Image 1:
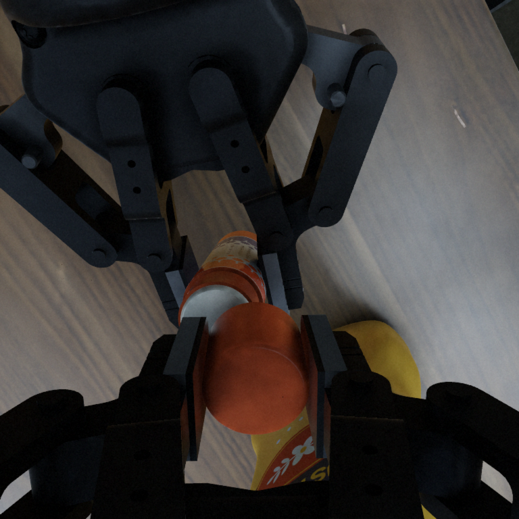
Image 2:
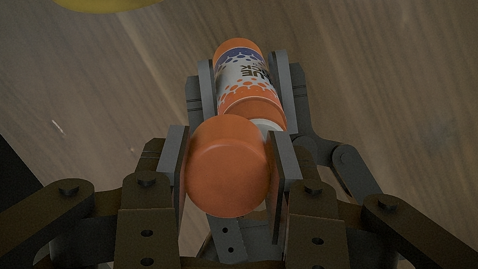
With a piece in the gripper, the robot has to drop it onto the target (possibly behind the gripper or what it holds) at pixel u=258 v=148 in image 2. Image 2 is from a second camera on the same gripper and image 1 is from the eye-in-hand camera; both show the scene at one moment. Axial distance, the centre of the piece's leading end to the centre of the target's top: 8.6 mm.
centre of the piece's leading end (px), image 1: [254, 344]
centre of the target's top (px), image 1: [216, 322]
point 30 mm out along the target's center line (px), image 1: [199, 360]
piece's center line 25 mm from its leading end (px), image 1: [256, 392]
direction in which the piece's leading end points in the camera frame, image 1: [-0.02, -0.33, 0.94]
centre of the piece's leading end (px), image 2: [227, 150]
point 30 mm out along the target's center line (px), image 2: [269, 195]
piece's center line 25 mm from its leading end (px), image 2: [227, 181]
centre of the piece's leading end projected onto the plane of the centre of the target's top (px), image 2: [226, 139]
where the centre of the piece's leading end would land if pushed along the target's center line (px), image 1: [256, 335]

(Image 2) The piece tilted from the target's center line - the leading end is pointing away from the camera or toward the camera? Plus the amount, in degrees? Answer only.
away, 8 degrees

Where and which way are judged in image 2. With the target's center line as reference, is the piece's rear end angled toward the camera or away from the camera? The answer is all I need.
toward

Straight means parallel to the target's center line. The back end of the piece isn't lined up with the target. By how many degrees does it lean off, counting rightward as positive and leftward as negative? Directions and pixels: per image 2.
-3°

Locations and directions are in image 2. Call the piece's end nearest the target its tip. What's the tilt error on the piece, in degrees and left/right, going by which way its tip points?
3° right

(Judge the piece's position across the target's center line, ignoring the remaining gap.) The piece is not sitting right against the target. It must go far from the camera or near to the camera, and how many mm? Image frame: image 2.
Far from the camera, by 6.8 mm.

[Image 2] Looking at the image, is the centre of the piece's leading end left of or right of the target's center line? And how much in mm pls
left, 11.1 mm

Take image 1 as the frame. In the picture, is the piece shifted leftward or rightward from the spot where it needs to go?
It's shifted rightward.

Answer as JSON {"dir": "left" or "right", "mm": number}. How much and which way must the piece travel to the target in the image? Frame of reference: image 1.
{"dir": "left", "mm": 13.0}
